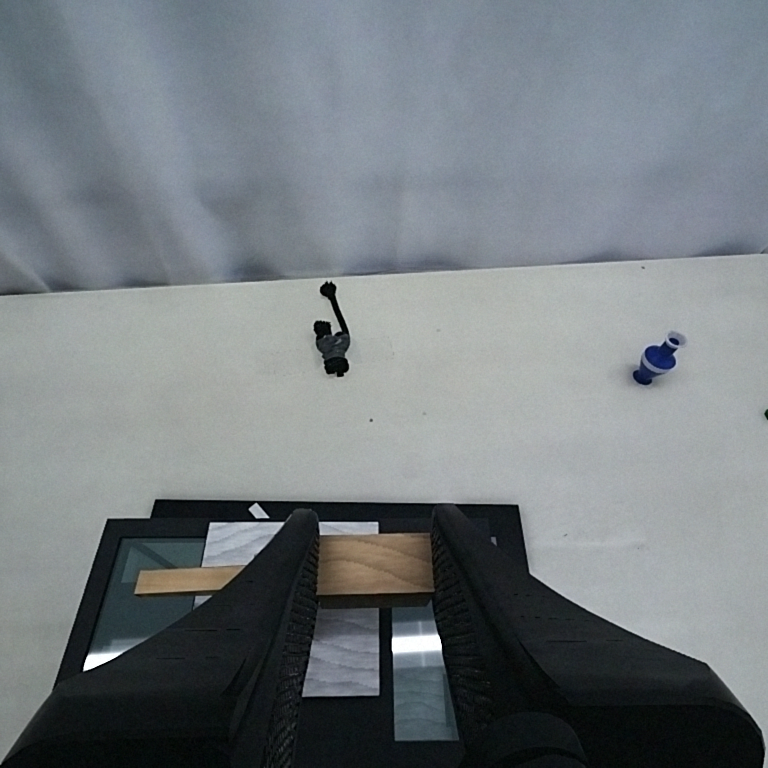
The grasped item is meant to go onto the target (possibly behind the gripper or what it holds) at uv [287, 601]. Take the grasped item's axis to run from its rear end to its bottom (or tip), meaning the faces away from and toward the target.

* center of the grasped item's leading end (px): (285, 582)
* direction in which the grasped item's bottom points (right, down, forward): [-0.03, 0.58, 0.82]
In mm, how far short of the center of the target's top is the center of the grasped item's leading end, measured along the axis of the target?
Unclear when looking along the axis: roughly 22 to 40 mm. A look from the side would help.
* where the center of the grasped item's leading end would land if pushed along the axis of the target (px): (298, 601)
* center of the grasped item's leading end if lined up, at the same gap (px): (271, 582)
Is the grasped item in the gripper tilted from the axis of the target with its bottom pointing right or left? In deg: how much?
1 deg right
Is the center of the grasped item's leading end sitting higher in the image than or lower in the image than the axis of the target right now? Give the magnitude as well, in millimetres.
0.0 mm
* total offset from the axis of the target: 3.8 mm
